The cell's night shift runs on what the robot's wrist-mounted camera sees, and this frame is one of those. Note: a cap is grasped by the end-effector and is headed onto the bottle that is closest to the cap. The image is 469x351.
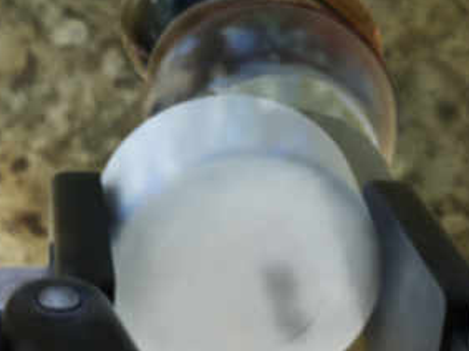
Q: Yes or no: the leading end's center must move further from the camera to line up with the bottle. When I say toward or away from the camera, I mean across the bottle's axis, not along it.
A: yes

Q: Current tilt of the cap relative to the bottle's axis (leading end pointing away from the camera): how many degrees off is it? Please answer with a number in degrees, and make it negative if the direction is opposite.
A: 0

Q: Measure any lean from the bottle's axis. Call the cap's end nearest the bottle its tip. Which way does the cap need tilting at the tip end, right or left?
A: Right
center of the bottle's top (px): (287,205)
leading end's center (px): (224,217)
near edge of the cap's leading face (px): (201,96)
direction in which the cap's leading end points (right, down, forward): [0.03, -0.31, 0.95]
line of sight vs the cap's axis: 28°
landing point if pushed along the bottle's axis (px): (219,173)
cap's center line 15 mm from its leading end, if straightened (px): (230,266)
